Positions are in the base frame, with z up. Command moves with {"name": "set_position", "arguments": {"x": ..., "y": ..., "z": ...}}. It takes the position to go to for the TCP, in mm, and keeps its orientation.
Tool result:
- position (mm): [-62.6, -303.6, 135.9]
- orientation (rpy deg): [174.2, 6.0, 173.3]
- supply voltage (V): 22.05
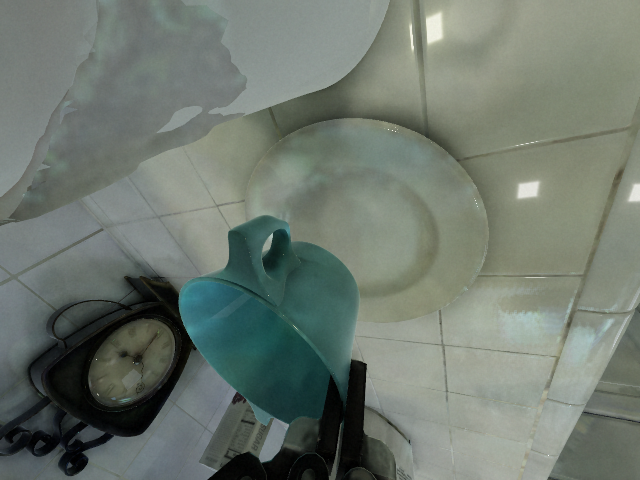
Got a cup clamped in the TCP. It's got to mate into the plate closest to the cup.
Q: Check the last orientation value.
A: [174.2, 6.0, 173.3]
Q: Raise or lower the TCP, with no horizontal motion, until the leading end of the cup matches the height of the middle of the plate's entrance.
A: {"name": "set_position", "arguments": {"x": -62.6, "y": -303.6, "z": 75.1}}
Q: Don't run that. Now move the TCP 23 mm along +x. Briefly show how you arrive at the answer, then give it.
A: Now at [-62.6, -303.6, 135.9]
Move by [23.0, 0.0, 0.0]
x: -62.6 + 23.0 = -39.6
y: -303.6 + 0.0 = -303.6
z: 135.9 + 0.0 = 135.9
Final answer: {"name": "set_position", "arguments": {"x": -39.6, "y": -303.6, "z": 135.9}}
